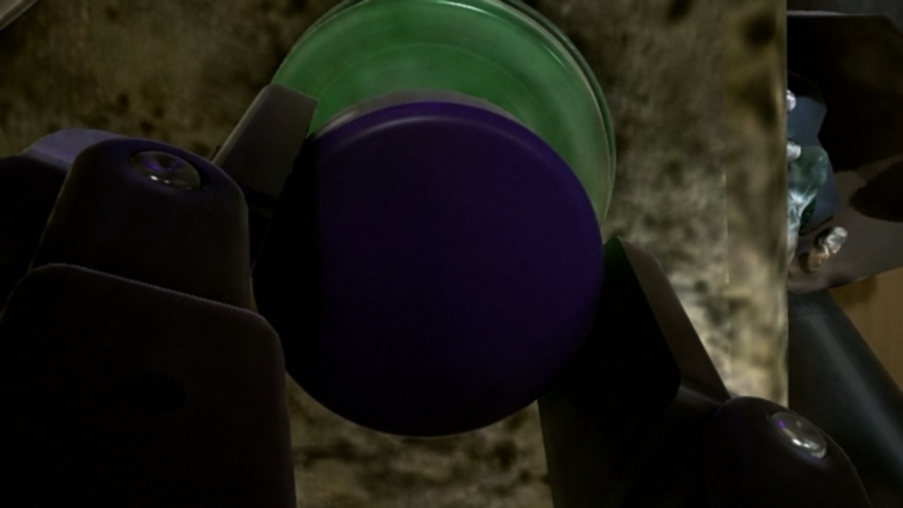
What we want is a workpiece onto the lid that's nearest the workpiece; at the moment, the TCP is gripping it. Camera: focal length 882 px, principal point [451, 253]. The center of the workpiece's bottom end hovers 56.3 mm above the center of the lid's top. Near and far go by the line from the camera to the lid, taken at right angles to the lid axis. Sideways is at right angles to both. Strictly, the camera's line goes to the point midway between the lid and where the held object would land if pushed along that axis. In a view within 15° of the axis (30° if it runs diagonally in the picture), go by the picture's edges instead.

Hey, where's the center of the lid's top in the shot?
[426, 181]
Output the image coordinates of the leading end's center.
[423, 246]
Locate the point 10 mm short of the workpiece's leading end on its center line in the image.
[429, 271]
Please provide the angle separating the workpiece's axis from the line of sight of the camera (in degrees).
17.4 degrees
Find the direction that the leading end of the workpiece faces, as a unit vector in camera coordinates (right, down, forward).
[-0.10, -0.30, 0.95]
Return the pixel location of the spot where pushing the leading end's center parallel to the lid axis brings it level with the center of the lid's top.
[465, 141]
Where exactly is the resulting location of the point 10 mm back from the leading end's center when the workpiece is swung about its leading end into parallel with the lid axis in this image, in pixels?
[411, 275]
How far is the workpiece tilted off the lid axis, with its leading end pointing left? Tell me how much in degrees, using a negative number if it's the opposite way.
+9.6
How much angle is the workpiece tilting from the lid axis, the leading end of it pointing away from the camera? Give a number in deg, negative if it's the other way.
+8.0
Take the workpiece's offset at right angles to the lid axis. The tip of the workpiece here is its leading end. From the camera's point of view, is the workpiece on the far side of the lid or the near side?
The near side
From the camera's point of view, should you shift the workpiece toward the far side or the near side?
The far side
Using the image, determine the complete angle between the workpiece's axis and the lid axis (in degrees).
12.4 degrees
